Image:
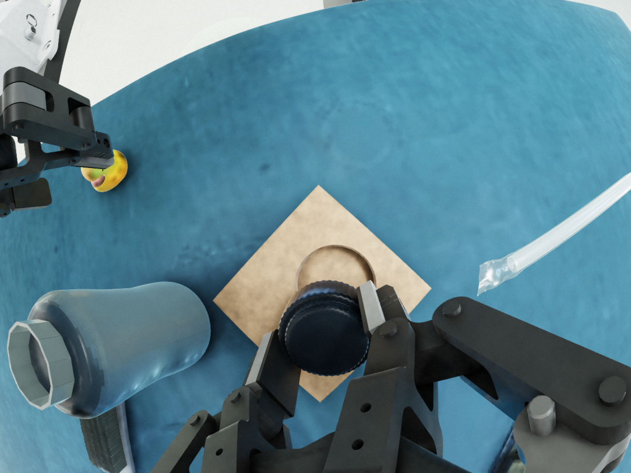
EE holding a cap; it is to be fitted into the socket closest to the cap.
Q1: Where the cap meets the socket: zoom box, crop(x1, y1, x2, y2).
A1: crop(210, 200, 430, 420)
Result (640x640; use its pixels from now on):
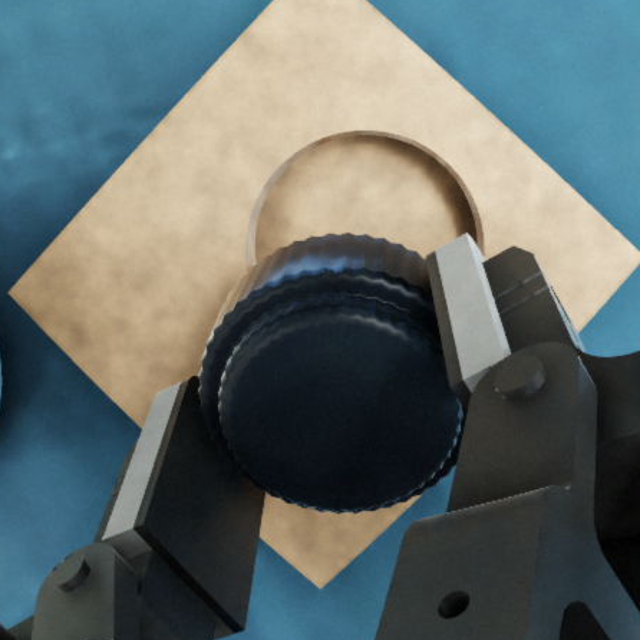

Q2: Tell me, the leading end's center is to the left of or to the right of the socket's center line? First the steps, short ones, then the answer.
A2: Leading end at (345, 354), socket at (364, 250)
Gap along the axis ≈ 18.3 mm
Pushed straight in, it lands at (349, 336)
Its miss has a component of 14.5 px to the left
Scale that way ≈ 5.64 px/mm
Offset = 14.5 / 5.64 = 2.6 mm
Answer: left

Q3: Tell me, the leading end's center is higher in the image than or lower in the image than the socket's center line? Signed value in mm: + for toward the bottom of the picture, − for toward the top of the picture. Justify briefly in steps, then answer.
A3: Leading end at (345, 354), socket at (364, 250)
Gap along the axis ≈ 18.3 mm
Pushed straight in, it lands at (349, 336)
Its miss has a component of 86.0 px toward the bottom of the picture
Scale that way ≈ 5.57 px/mm
Offset = 86.0 / 5.57 = 15.4 mm
Answer: 15.4

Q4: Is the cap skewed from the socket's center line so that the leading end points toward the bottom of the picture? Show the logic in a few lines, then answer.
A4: Leading end at (345, 354)
20 mm back along its center line: (338, 420)
If it were straight, that would be at (339, 379)
The difference has a component of 42.8 px toward the bottom of the picture
At about 7.01 px/mm, that's 42.8 / 7.01 = 6.1 mm
Its back end leans asin(6.1 / 20) = 18° that way, so its leading end points toward the top of the picture
Answer: no

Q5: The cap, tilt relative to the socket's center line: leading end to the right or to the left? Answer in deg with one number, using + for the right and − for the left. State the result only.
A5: 1
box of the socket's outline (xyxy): [245, 130, 484, 368]
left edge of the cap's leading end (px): (215, 350)
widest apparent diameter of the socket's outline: 240 px
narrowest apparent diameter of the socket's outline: 236 px
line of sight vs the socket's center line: 4 deg
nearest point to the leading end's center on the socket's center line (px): (362, 257)
